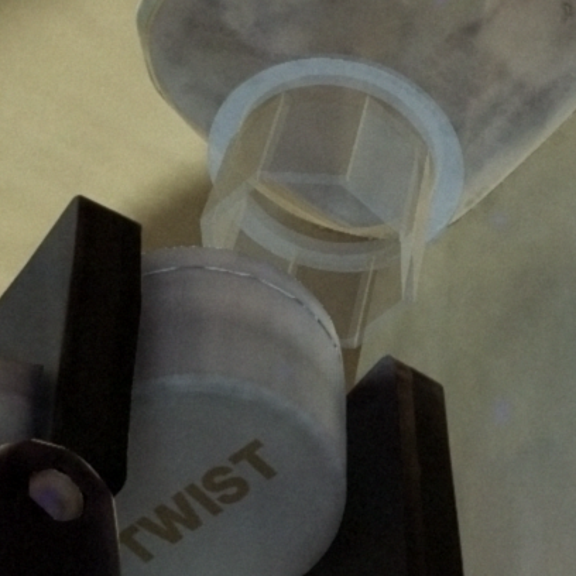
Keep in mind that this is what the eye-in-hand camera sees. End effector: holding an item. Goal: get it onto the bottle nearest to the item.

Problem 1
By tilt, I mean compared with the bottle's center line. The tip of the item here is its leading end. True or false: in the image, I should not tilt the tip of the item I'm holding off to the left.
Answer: True
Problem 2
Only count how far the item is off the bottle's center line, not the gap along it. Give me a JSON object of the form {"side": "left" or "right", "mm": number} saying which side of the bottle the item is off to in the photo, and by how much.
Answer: {"side": "left", "mm": 9}
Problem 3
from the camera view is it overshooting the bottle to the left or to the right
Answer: to the left
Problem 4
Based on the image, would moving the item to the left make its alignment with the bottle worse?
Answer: Yes
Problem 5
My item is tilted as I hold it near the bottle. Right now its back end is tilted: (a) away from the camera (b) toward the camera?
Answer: b
